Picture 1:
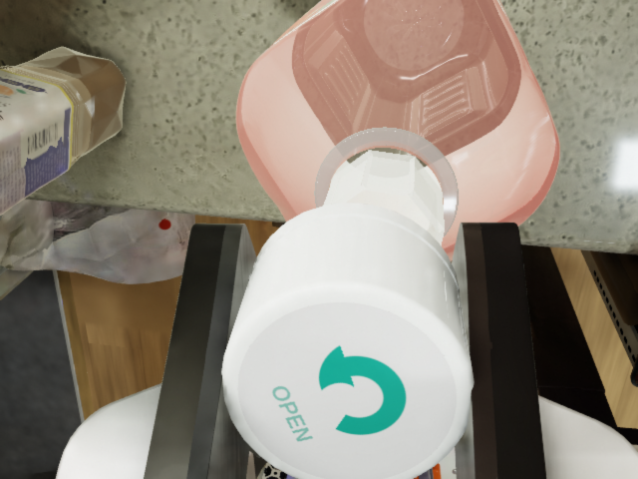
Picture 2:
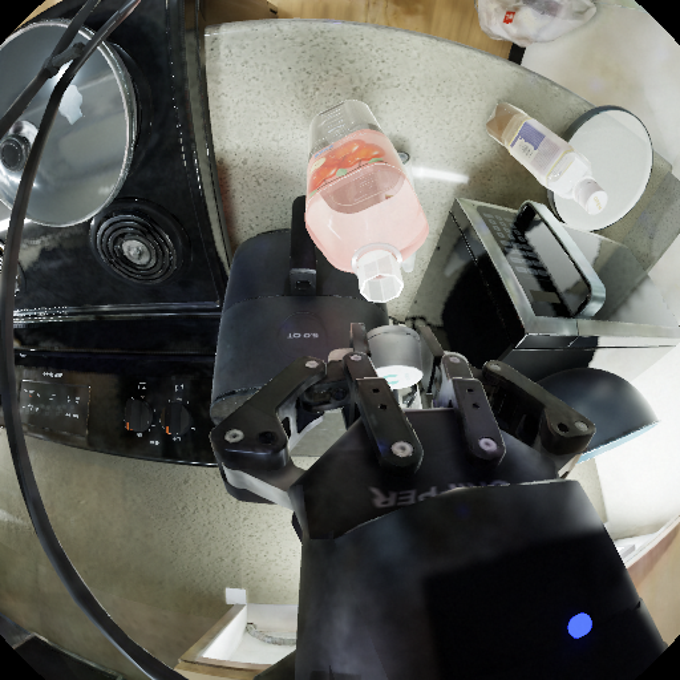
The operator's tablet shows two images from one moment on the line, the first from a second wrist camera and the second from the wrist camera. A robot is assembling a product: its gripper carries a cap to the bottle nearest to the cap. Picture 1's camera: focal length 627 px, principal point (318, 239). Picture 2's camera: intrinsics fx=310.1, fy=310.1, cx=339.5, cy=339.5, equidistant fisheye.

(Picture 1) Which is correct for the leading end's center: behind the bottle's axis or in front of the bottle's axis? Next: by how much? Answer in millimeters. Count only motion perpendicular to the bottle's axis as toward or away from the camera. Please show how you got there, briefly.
Picture 1: leading end at (353, 299), bottle at (379, 243)
Picture 2: leading end at (391, 340), bottle at (381, 288)
Let g be the gap along the axis, d the offset away from picture 1's camera, and s the offset to the right in picture 1
s ≈ -2.7 mm
In picture 1 it looks 9.0 mm out along the axis: 0.46 g + 0.89 d + 0.02 s = 9.0
In picture 2 it looks 28.6 mm out along the axis: 0.75 g - 0.61 d - 0.27 s = 28.6
Solving: g = 32.0 mm, d = -6.4 mm
So: In front, 6.4 mm

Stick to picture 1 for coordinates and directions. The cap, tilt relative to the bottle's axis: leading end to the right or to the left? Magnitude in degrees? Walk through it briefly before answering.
Leading end at (353, 299)
20 mm back along its center line: (346, 382)
If it were straight, that would be at (336, 386)
The difference has a component of 9.8 px to the right
At about 8.23 px/mm, that's 9.8 / 8.23 = 1.2 mm
Its back end leans asin(1.2 / 20) = 3° that way, so its leading end points to the left
So: Left, 3 degrees

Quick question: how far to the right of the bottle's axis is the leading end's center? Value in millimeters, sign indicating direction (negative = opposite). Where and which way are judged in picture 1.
-2.7

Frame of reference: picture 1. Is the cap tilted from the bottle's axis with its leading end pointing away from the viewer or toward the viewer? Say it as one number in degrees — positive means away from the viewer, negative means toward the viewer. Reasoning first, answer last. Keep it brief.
If it were straight, the cap would be seen about 33° from end-on
It's seen about 30° from end-on
Its back end leans 33 - 30 = 3° toward the viewer, so its leading end points away from the viewer
So: 3
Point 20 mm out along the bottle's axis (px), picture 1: (371, 296)
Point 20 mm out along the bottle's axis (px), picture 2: (386, 315)
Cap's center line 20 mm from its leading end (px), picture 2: (393, 373)
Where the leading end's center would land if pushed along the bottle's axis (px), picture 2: (383, 296)
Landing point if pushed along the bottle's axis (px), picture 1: (370, 212)

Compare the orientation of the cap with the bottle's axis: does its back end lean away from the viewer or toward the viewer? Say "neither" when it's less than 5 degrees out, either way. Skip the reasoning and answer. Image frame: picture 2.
neither

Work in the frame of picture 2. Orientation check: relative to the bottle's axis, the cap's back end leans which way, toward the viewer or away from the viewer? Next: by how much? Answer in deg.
Away, 1 degree
